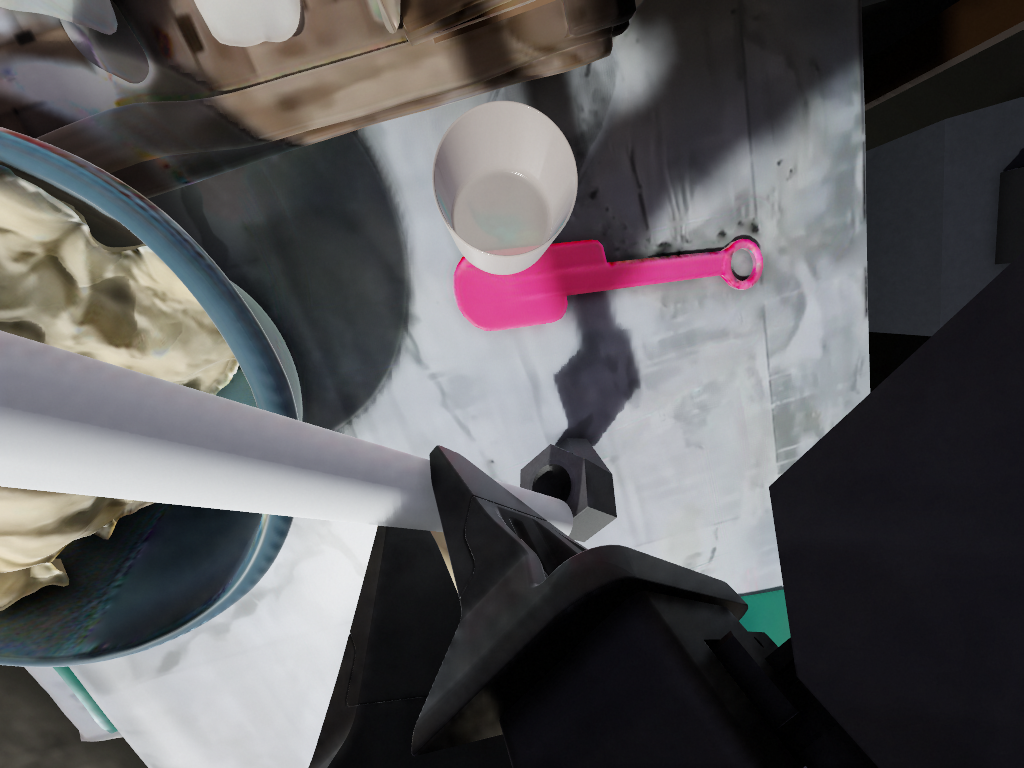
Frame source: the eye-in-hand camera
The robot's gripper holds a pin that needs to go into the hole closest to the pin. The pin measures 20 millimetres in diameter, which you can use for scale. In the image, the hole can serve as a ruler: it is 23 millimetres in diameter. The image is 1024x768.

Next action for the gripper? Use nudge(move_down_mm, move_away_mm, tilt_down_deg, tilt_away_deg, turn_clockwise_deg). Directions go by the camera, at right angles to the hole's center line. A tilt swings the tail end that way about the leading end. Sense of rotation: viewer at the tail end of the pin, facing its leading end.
nudge(-14.7, 9.0, -2, 2, 0)
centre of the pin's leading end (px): [554, 520]
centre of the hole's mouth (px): [551, 486]
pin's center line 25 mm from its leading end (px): [525, 514]
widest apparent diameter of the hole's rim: 47 px
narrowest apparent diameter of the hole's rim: 38 px
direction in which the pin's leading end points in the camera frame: [0.58, 0.39, 0.72]
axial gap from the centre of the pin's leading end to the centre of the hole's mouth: 3.2 mm
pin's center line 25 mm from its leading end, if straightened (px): [523, 512]
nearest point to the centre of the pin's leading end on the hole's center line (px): [547, 485]
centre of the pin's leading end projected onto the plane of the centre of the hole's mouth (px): [557, 521]
